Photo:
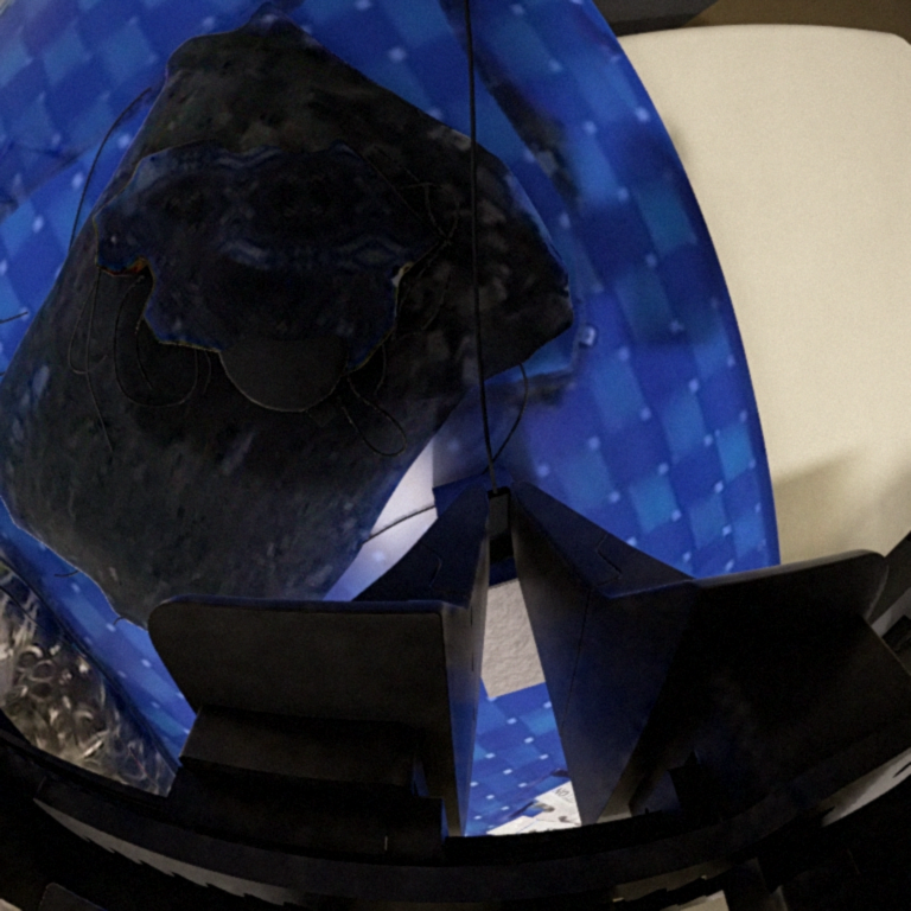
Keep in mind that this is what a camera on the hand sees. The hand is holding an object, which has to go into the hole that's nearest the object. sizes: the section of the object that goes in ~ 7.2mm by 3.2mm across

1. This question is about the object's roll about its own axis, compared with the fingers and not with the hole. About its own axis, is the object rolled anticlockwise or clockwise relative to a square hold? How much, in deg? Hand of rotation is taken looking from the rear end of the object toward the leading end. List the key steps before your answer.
Across its leading end, its midline runs from (486, 535) to (511, 526)
Square in the fingers, that would run from (484, 531) to (513, 530)
So it's rolled about 25° anticlockwise
Final answer: 25 degrees anticlockwise

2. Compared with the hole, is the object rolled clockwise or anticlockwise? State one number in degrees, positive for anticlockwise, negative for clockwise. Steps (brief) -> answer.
Across its leading end, its midline runs from (486, 535) to (511, 526)
Matched to the hole, that would run from (484, 532) to (512, 529)
So it's rolled about 18° anticlockwise
Final answer: 18

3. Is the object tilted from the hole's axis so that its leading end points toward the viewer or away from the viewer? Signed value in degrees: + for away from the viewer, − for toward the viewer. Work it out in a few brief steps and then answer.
If it were straight, the object would be seen about 58° from end-on
It's seen about 55° from end-on
Its rear end leans 58 - 55 = 3° toward the viewer, so its leading end points away from the viewer
Final answer: 3

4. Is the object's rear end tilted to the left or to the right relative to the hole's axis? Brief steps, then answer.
Leading end at (498, 531)
50 mm back along its center line: (498, 319)
If it were straight, that would be at (442, 325)
The difference has a component of 54.5 px to the right
At about 4.98 px/mm, that's 54.5 / 4.98 = 10.9 mm
Its rear end leans asin(10.9 / 50) = 13° that way, so its leading end points to the left
Final answer: Right
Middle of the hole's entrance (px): (502, 547)
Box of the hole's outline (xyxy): [475, 530, 530, 562]
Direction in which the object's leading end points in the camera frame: [0.04, 0.90, 0.43]
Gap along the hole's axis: 4.7 mm
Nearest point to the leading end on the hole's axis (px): (498, 531)
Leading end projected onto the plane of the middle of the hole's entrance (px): (502, 546)
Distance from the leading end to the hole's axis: 0.3 mm
